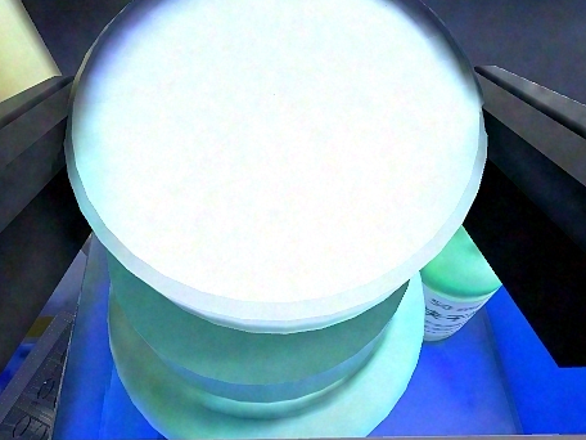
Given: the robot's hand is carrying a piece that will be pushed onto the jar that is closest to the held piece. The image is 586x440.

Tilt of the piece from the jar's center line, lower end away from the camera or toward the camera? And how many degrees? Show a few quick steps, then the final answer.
If it were straight, the piece would be seen about 37° from end-on
It's seen about 26° from end-on
Its back end leans 37 - 26 = 11° toward the camera, so its lower end points away from the camera
Answer: 11° away
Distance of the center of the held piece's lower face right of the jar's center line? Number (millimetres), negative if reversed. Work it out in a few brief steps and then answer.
Lower end at (275, 150), jar at (261, 218)
Gap along the axis ≈ 10.1 mm
Pushed straight on, it lands at (276, 179)
Its miss has a component of 17.5 px right
Scale that way ≈ 4.89 px/mm
Offset = 17.5 / 4.89 = 3.6 mm
Answer: +3.6
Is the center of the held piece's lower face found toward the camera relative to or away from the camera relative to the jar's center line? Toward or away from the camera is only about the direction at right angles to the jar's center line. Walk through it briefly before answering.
Lower end at (275, 150), jar at (261, 218)
Gap along the axis ≈ 10.1 mm
Pushed straight on, it lands at (276, 179)
Its miss has a component of 38.6 px away from the camera
Scale that way ≈ 4.22 px/mm
Offset = 38.6 / 4.22 = 9.1 mm
Answer: away
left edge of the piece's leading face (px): (102, 160)
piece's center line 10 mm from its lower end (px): (274, 125)
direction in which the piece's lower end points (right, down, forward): [0.02, 0.43, 0.90]
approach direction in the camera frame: [0.02, 0.59, 0.81]
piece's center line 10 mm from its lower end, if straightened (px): (274, 116)
